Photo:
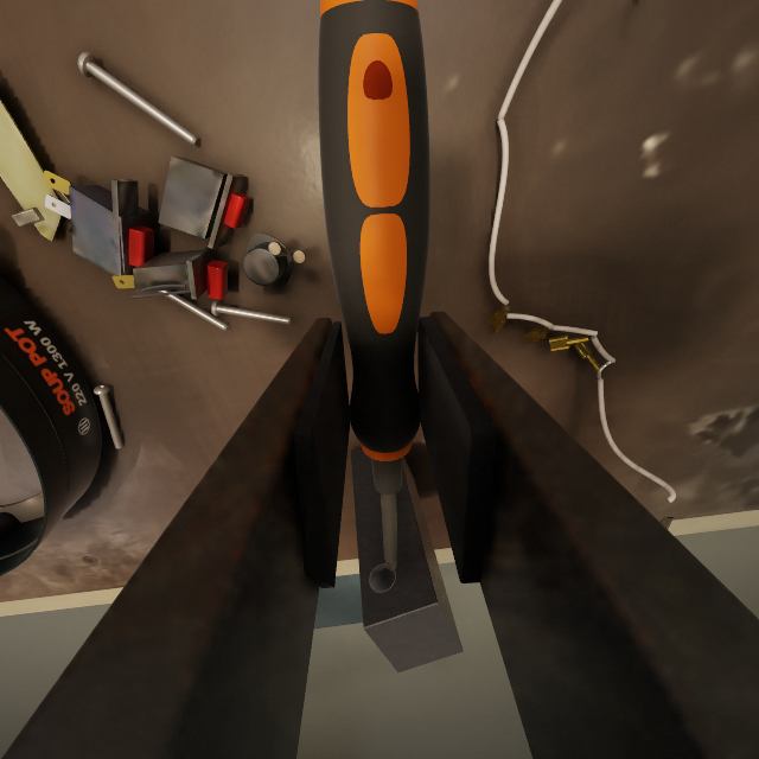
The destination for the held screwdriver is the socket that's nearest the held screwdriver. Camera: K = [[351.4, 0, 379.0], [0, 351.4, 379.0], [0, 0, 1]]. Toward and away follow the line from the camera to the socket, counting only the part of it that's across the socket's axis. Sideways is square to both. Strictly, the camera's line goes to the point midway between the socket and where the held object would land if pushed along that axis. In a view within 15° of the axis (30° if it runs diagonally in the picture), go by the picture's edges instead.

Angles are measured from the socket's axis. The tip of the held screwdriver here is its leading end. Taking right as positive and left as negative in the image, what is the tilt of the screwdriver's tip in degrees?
-15°
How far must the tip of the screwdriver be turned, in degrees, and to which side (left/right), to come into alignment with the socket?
15 degrees, right
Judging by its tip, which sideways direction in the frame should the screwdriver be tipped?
Right
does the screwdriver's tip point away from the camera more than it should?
yes
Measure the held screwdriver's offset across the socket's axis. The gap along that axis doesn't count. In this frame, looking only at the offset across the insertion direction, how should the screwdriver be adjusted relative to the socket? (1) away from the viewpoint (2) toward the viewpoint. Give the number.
1
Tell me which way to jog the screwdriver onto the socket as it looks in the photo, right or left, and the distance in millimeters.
Left, 4 millimeters
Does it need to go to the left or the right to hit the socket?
left
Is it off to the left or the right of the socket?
right
